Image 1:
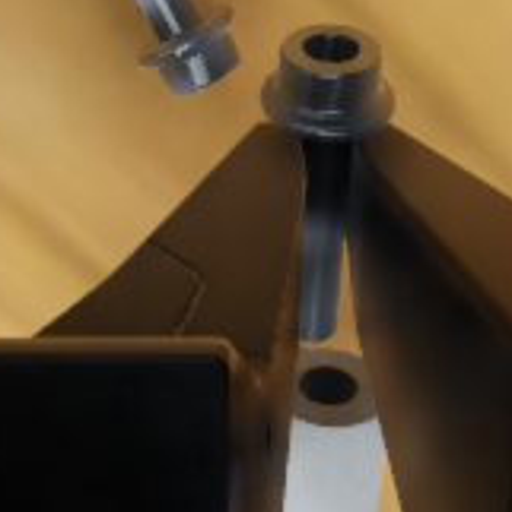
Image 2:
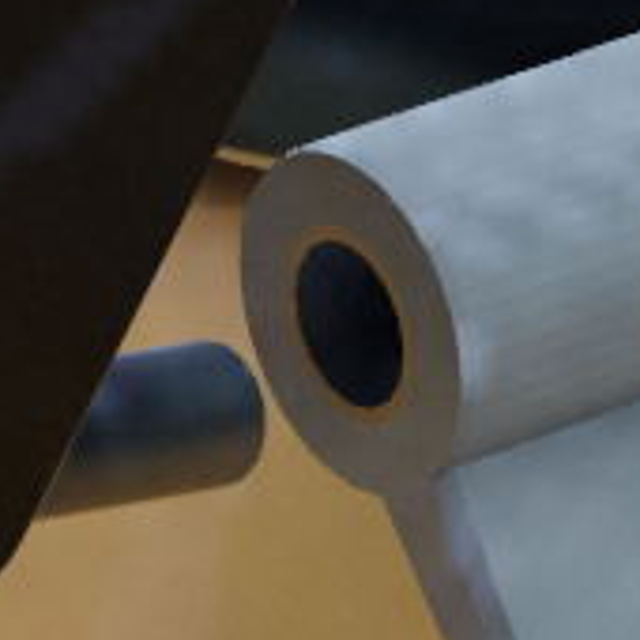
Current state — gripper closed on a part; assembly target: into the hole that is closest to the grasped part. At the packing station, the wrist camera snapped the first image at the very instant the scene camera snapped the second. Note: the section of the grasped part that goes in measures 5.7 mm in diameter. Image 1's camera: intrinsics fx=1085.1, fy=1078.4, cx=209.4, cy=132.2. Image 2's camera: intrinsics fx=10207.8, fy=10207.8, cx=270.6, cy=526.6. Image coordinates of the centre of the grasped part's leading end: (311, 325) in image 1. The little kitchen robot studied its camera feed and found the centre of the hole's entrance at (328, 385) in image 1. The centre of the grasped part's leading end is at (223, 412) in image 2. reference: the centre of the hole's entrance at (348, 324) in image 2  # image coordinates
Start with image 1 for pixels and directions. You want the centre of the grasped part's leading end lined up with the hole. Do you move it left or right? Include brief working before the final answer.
Leading end at (311, 325), hole at (328, 385)
Gap along the axis ≈ 8.0 mm
Pushed straight in, it lands at (307, 383)
Its miss has a component of 21.4 px left
Scale that way ≈ 8.76 px/mm
Offset = 21.4 / 8.76 = 2.4 mm
Answer: Right
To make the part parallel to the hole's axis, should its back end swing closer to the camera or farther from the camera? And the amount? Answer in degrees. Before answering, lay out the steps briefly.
Leading end at (311, 325)
30 mm back along its center line: (327, 104)
If it were straight, that would be at (330, 80)
The difference has a component of 20.3 px closer to the camera
At about 4.02 px/mm, that's 20.3 / 4.02 = 5.0 mm
Its back end leans asin(5.0 / 30) = 10° that way, so its leading end points farther from the camera
Answer: Farther, 10 degrees
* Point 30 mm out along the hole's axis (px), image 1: (348, 154)
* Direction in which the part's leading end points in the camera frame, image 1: [0.00, 0.82, 0.58]
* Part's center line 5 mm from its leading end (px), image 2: (123, 429)
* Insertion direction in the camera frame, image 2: [0.79, -0.29, 0.54]
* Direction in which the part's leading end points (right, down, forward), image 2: [0.77, -0.14, 0.63]
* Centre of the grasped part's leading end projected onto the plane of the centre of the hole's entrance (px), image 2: (387, 354)
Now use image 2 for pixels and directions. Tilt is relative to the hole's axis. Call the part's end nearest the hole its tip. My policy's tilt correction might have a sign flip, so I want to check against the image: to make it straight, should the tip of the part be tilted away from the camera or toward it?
The tip should be tilted toward the camera.
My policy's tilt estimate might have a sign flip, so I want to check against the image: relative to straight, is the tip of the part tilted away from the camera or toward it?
The tip is tilted away from the camera.
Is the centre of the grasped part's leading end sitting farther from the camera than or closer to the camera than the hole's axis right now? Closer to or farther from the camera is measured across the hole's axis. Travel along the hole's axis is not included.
Closer
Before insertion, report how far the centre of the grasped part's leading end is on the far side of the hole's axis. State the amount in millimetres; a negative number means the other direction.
-1.8
